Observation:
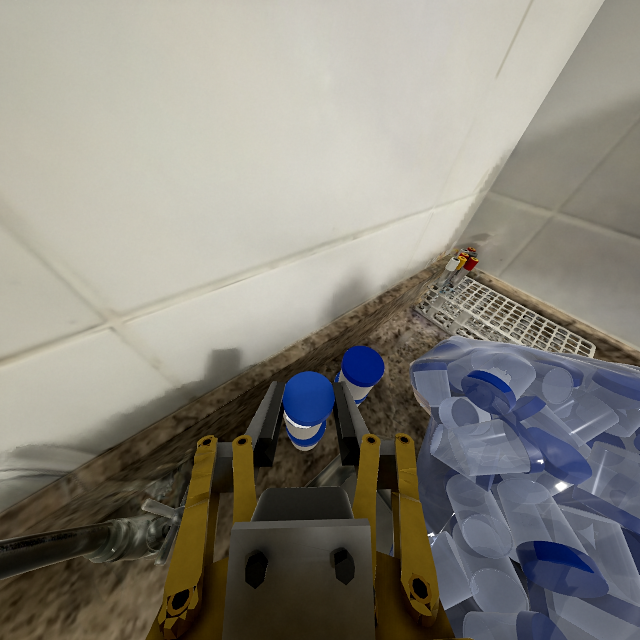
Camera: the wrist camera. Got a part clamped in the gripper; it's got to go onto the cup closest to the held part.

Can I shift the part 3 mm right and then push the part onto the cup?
No. That move goes the wrong way. Tilt the part's upper end 3° closer to the camera, pivoting on its bottom. Move the part 3 mm left. Then guide it straight on.
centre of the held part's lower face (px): (308, 399)
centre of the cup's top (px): (304, 403)
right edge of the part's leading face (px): (333, 400)
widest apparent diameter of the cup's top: 43 px
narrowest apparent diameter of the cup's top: 42 px
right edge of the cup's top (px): (325, 404)
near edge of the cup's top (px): (302, 426)
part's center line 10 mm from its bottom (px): (308, 394)
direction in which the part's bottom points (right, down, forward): [-0.05, 0.70, 0.72]
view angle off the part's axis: 23°
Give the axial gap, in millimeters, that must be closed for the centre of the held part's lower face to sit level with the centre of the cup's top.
Can't tell exactly from this far: probably 0 to 19 mm. A closer look would settle it.
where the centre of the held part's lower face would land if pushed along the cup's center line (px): (308, 403)
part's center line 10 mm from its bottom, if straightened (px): (309, 395)
